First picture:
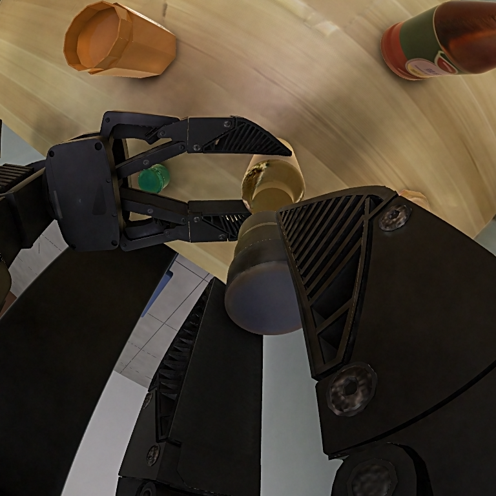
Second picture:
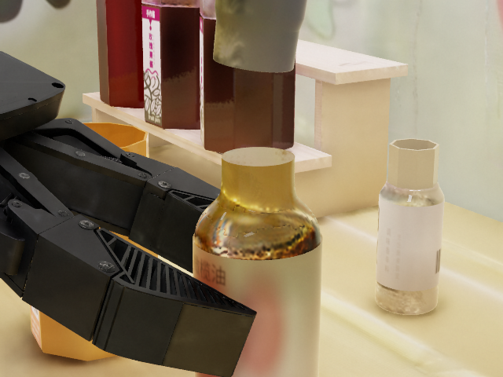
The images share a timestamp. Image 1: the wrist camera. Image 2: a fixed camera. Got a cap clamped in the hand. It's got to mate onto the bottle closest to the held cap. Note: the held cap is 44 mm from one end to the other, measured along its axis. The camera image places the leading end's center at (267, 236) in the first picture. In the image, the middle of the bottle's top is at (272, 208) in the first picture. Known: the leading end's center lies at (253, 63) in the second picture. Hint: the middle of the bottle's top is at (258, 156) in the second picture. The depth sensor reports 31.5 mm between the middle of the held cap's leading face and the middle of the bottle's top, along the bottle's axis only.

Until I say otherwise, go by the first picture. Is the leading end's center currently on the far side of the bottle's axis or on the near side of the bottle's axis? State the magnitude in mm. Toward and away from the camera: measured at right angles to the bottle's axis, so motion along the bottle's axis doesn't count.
1 mm to the far side
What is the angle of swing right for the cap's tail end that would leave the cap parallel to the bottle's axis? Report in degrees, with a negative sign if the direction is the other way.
-7
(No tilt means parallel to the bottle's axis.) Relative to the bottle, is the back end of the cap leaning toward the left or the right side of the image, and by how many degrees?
Toward the right side, 7 degrees
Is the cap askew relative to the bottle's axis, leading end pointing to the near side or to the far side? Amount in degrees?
3 degrees to the far side
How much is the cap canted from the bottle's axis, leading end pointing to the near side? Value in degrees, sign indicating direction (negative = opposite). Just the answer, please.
-3
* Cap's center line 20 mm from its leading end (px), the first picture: (270, 260)
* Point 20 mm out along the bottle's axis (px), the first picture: (271, 223)
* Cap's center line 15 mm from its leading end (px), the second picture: (259, 18)
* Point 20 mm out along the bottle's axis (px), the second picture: (258, 98)
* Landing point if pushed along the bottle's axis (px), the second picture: (252, 156)
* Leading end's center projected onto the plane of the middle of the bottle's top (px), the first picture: (269, 209)
